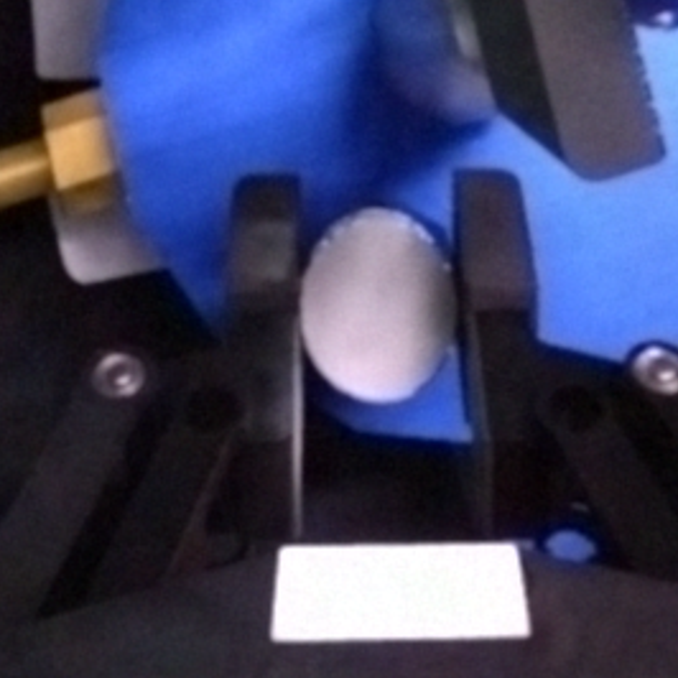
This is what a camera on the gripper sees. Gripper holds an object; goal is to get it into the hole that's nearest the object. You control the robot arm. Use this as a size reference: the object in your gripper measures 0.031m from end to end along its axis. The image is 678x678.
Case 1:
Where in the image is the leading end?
(376,285)

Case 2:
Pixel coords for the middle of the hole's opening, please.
(388,282)

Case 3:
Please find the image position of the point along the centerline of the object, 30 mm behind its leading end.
(378,307)

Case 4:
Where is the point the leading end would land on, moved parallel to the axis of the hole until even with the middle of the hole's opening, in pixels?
(372,284)

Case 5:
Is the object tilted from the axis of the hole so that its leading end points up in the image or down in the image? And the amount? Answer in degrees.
Up, 2°

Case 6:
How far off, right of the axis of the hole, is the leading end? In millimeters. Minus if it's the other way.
-2.1

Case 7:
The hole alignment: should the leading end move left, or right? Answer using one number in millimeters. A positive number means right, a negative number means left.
+2.1

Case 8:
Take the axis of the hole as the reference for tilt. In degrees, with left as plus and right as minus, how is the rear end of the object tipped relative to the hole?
+7°

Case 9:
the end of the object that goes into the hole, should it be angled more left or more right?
left

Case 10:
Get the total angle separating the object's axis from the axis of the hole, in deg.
8°
